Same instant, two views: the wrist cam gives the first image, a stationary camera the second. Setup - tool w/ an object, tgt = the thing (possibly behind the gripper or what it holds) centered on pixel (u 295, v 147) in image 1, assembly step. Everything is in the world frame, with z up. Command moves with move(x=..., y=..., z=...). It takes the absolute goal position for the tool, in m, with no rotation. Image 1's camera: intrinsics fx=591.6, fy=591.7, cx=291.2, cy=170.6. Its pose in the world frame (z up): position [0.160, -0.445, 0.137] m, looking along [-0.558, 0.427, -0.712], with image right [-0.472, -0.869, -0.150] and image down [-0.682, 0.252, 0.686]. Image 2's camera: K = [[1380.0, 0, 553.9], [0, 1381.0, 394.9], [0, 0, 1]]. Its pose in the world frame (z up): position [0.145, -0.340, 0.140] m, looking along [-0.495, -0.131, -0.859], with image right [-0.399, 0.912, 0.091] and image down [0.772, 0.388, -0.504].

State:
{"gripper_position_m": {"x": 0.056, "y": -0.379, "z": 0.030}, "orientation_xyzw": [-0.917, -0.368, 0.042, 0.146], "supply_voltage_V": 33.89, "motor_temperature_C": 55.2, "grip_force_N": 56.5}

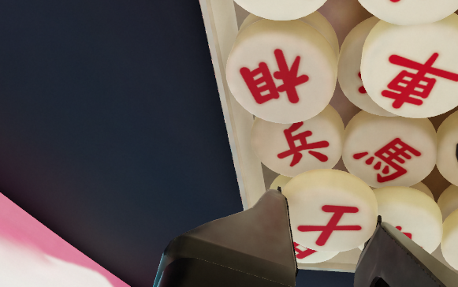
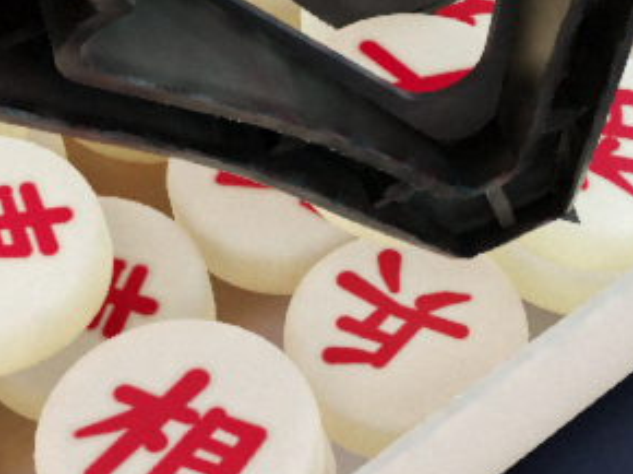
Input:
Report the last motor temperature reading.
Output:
55.2 C
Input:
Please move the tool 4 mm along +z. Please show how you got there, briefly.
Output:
Now at {"x": 0.056, "y": -0.379, "z": 0.030}
Move by {"x": 0.000, "y": 0.000, "z": 0.004}
x: 0.056 + 0.000 = 0.056
y: -0.379 + 0.000 = -0.379
z: 0.030 + 0.004 = 0.034
Final answer: move(x=0.056, y=-0.379, z=0.034)
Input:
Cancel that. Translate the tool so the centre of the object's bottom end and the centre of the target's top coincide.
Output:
move(x=0.069, y=-0.373, z=0.019)
